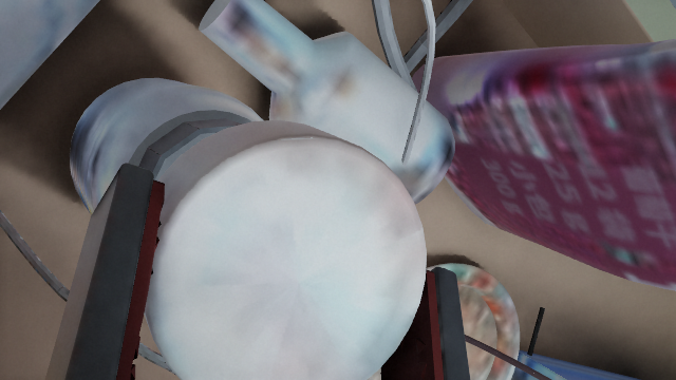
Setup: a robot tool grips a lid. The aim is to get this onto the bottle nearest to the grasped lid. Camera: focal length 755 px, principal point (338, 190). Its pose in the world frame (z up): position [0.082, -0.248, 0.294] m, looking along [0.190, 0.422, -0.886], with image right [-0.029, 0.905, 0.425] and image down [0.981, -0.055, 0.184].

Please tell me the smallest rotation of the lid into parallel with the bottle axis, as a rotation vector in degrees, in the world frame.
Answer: [-3, -2, 0]
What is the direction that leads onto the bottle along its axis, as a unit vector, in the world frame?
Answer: [0.00, 0.00, -1.00]
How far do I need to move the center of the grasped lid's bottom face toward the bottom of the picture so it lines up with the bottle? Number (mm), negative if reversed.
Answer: +4.0
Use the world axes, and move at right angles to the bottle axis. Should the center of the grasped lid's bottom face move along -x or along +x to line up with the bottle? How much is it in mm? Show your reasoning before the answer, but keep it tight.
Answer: Move right ≈ 7.9 mm, along [-0.03, 1.00, 0.00]
Move toward the bottom of the picture ≈ 4.0 mm, along [1.00, 0.03, 0.00]
x: 7.9 × -0.03 + 4.0 × 1.0 = 3.8 mm
Final answer: +x, 3.8 mm
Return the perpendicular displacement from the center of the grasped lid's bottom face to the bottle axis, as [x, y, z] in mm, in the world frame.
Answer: [3.8, 8.1, 0.0]
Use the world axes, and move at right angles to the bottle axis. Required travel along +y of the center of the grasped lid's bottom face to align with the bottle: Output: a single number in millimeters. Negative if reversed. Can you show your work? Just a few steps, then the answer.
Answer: Move right ≈ 7.9 mm, along [-0.03, 1.00, 0.00]
Move toward the bottom of the picture ≈ 4.0 mm, along [1.00, 0.03, 0.00]
y: 7.9 × 1.0 + 4.0 × 0.03 = 8.0 mm
Final answer: +8.0
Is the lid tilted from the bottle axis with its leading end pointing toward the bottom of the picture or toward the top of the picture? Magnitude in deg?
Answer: Up, 2 degrees
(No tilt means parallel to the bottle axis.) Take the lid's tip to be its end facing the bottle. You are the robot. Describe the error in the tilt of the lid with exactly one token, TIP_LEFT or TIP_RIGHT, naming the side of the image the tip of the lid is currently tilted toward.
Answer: TIP_RIGHT
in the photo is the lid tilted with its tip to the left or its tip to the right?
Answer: right
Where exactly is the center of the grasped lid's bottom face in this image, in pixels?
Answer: (265, 248)
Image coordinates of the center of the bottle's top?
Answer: (227, 209)
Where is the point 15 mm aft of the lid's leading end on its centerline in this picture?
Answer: (289, 273)
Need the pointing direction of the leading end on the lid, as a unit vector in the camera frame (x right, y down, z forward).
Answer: [-0.37, -0.22, 0.90]
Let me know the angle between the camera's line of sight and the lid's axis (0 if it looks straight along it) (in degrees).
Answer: 24 degrees
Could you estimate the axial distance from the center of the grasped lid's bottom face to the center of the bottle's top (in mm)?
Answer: 52.2 mm
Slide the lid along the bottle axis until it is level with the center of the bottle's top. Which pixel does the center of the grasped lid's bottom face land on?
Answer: (196, 197)
